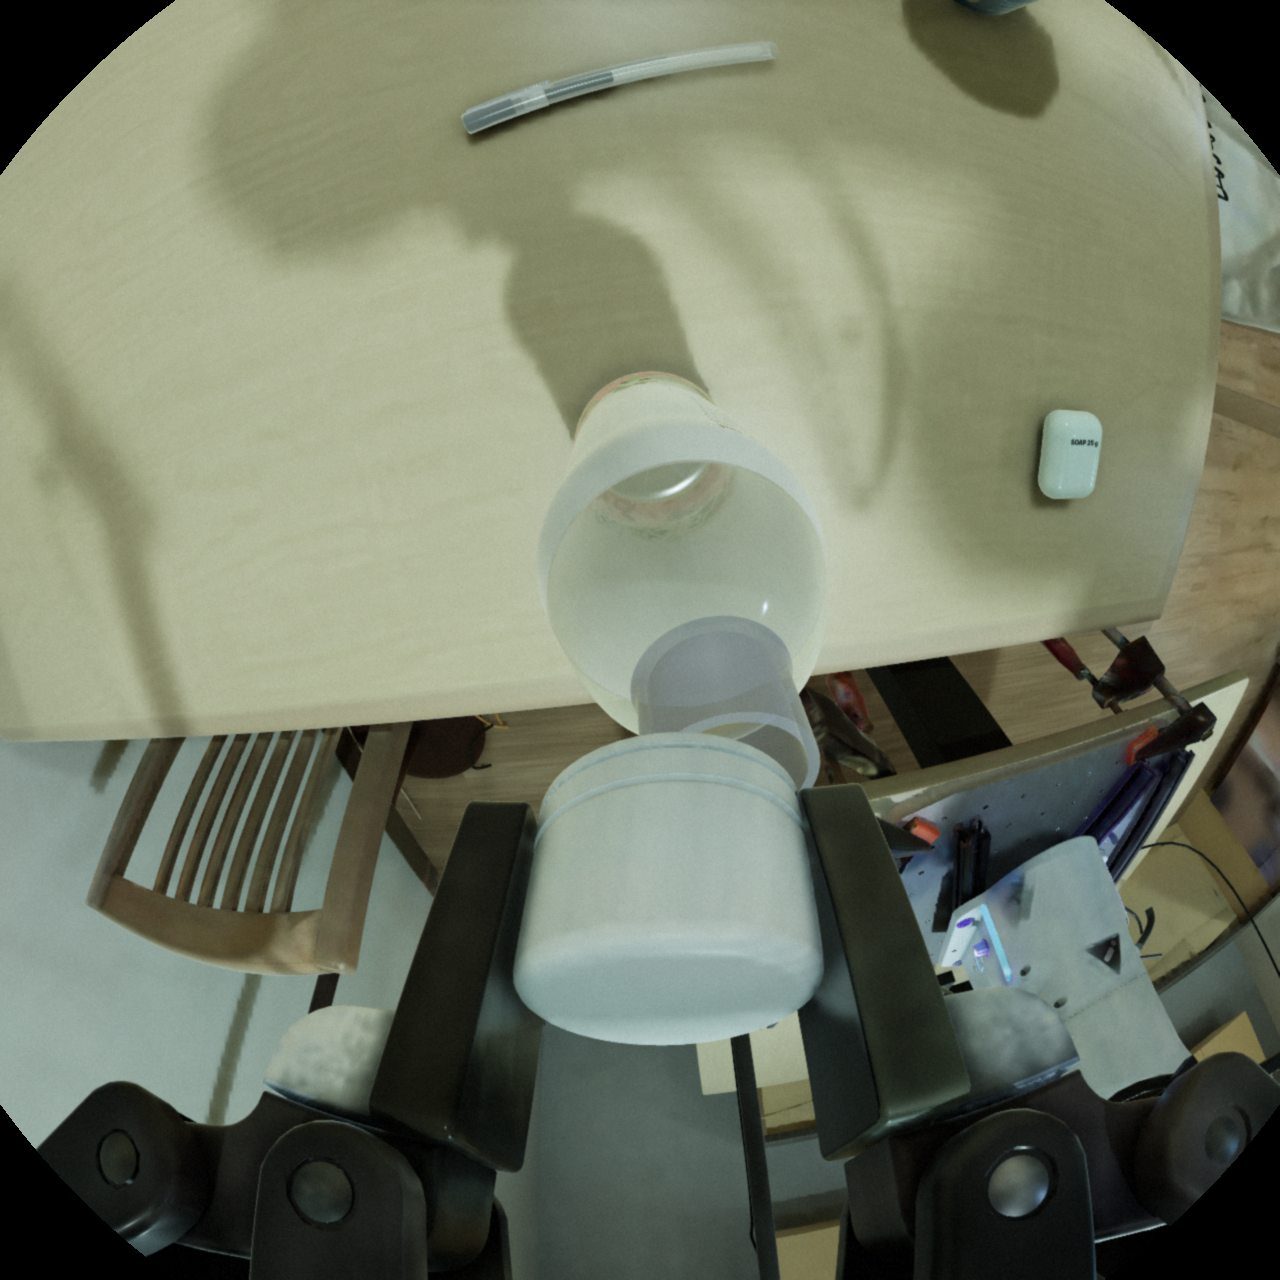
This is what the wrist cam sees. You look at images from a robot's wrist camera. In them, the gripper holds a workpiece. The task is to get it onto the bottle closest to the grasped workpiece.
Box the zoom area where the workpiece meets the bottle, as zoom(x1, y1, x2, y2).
zoom(440, 570, 920, 1050)
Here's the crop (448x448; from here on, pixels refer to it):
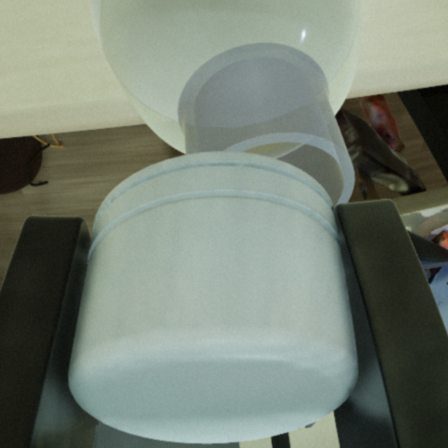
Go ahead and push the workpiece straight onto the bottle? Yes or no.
No. Tilt the workpiece's rear end 2.6° right and 2.8° away from the camera, pivoting on its leading end. Move the workpiece 8.6 mm right and 3.3 mm away from the camera. Then push it straight on.
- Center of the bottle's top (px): x=272, y=197
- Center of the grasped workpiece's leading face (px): x=214, y=238
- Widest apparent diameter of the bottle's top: 171 px
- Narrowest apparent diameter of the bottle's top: 111 px
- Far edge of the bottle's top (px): x=276, y=247
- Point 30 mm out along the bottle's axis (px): x=311, y=393
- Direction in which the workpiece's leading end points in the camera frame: [0.02, -0.51, 0.86]
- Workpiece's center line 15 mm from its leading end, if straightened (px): x=224, y=341
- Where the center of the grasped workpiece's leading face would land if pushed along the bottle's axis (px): x=210, y=192
